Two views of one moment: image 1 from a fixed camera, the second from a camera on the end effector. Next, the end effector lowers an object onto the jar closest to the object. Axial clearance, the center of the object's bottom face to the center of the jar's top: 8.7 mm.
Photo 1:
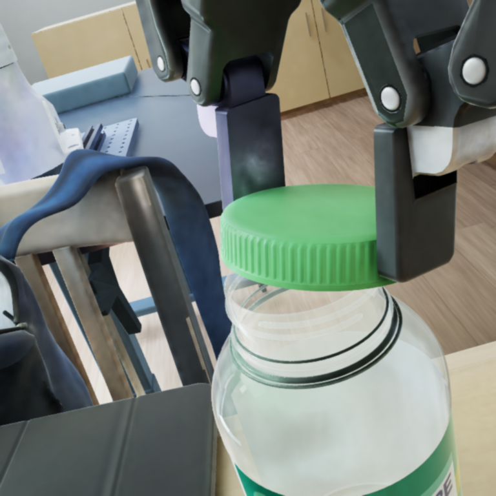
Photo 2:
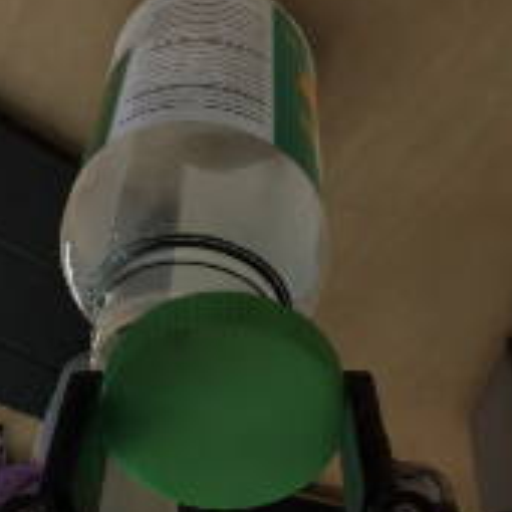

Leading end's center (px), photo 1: (324, 248)
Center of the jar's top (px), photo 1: (298, 268)
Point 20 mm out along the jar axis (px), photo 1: (283, 210)
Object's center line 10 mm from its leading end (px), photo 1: (324, 214)
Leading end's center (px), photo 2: (224, 395)
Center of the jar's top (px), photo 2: (184, 374)
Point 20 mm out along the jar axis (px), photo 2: (178, 439)
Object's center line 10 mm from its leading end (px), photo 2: (223, 421)
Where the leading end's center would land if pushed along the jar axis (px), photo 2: (226, 368)
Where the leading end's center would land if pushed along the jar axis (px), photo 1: (330, 273)
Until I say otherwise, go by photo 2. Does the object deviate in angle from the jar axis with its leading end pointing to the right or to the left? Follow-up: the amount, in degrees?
0 degrees
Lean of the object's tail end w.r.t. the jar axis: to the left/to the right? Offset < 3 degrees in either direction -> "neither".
neither
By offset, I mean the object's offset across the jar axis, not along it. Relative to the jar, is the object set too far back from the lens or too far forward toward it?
Too far forward toward the lens, 4 mm.
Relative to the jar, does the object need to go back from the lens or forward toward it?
Back from the lens, 4 mm.
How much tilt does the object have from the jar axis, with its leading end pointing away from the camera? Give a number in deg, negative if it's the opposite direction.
14
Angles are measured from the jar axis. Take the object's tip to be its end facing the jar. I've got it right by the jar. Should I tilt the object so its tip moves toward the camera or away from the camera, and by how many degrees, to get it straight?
Tip toward the camera, 14°
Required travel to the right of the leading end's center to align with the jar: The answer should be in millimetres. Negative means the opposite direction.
-10
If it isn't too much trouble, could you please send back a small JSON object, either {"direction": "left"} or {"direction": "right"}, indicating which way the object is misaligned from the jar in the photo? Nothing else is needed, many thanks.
{"direction": "right"}
